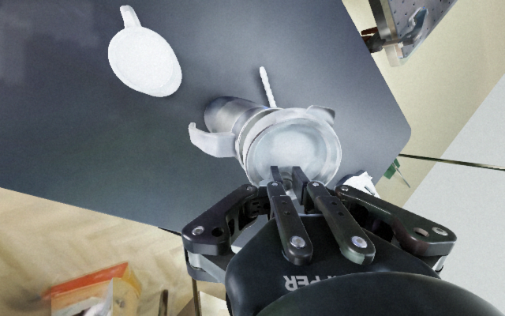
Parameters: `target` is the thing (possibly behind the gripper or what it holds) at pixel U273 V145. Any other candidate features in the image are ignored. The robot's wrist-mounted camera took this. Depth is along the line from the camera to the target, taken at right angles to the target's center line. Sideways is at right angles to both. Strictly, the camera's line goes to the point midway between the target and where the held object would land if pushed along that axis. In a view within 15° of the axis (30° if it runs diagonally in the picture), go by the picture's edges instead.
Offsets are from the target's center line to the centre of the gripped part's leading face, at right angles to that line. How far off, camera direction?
7.8 mm too far from the camera.

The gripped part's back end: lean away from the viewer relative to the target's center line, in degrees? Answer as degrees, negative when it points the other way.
-14

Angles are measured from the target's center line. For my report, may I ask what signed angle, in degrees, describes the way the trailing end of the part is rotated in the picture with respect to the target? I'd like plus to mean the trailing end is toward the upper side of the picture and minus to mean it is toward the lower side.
-19°

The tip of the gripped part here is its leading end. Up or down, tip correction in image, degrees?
Down 19°
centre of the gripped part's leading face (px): [288, 153]
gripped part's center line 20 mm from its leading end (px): [292, 163]
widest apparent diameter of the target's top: 76 px
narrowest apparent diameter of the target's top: 64 px
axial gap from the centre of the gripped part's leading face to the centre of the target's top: 20.6 mm
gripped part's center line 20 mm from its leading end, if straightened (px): [300, 160]
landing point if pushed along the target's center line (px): [278, 147]
